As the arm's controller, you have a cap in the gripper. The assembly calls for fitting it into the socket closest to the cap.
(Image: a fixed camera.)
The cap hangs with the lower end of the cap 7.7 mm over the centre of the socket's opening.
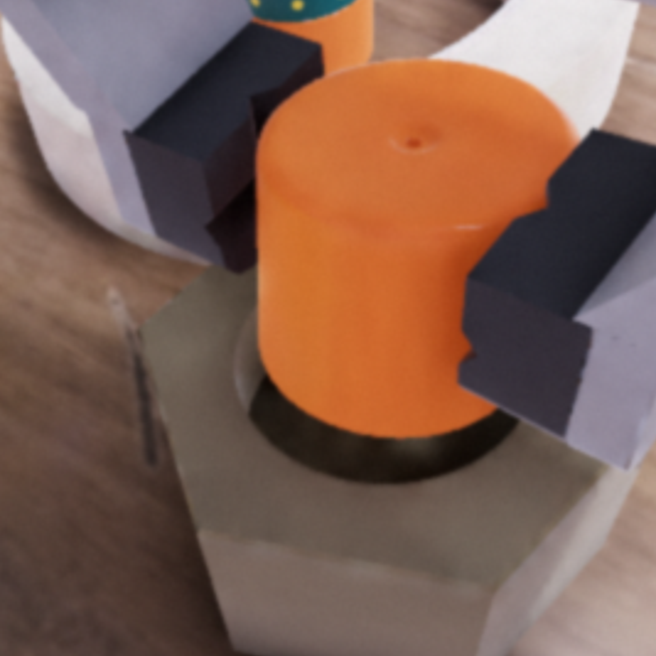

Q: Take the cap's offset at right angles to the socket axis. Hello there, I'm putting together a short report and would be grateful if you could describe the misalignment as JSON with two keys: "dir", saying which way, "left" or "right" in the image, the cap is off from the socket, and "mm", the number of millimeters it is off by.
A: {"dir": "right", "mm": 0.9}
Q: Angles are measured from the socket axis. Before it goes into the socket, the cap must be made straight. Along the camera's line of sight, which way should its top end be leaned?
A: Toward the camera
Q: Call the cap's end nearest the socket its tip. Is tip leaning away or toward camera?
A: toward
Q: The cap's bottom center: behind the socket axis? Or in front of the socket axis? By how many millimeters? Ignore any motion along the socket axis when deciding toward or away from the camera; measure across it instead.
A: 3.2 mm in front
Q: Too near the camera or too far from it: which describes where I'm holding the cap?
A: Too near the camera.
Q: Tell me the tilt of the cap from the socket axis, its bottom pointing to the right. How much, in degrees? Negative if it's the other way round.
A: -3
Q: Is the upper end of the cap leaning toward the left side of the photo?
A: No
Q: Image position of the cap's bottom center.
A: (389, 338)
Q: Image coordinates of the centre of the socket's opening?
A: (379, 356)
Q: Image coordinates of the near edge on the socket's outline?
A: (374, 483)
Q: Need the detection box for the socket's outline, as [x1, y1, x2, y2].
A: [234, 248, 536, 484]
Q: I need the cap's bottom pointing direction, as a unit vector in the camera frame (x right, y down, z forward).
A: [0.14, 0.66, 0.74]
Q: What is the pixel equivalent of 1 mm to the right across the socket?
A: 9.3
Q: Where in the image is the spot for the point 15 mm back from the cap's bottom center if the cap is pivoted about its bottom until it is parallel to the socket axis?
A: (393, 238)
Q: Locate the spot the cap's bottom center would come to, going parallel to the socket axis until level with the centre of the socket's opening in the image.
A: (387, 380)
